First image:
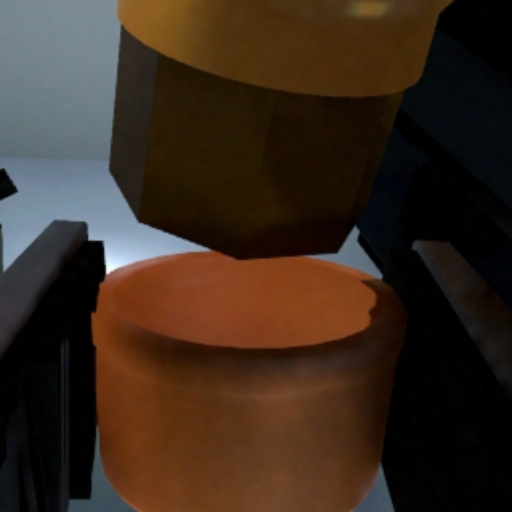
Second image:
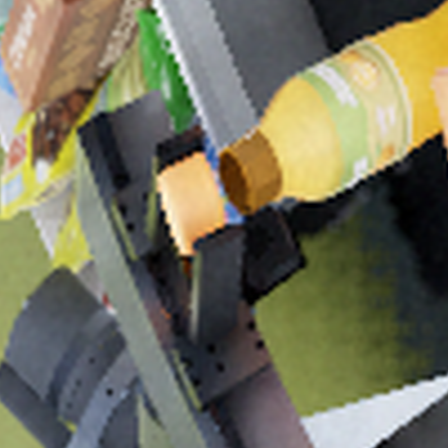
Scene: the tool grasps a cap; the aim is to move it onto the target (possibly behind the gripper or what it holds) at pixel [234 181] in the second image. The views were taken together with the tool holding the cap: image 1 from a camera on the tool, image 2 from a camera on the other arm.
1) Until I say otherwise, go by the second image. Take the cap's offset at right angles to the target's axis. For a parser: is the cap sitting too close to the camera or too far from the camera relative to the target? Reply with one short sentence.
It is too far from the camera.

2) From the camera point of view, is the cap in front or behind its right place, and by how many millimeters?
Behind, 7.7 mm

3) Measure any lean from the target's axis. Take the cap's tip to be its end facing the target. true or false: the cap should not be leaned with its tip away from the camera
false

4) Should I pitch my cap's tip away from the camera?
Yes.

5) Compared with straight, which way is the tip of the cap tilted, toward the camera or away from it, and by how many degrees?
Toward the camera, 17.3°
